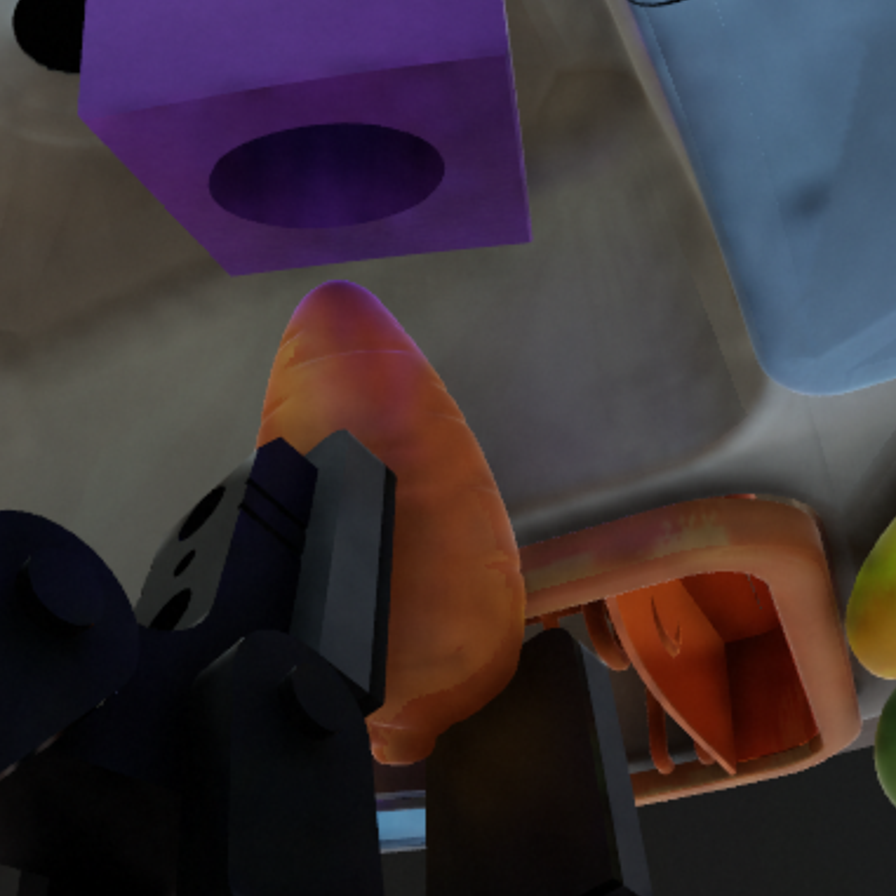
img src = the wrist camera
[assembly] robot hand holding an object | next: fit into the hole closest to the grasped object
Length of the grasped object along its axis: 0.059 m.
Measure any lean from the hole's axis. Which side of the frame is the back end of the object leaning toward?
Right
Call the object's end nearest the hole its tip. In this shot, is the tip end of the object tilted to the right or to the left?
It's tilted to the left.
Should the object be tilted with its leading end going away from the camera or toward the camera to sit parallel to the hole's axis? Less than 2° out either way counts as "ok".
Toward
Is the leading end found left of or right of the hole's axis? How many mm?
Right, 1 mm
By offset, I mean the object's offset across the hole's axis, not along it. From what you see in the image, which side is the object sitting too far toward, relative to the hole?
The right
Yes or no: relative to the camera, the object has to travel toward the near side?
Yes
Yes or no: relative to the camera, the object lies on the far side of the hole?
Yes
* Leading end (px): x=337, y=286
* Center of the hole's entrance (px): x=327, y=181
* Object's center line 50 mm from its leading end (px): x=399, y=684
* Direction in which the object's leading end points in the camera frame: [-0.15, -0.95, 0.27]
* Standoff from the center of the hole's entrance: 6 mm
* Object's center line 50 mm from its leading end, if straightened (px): x=356, y=690
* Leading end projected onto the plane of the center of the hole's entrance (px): x=335, y=239
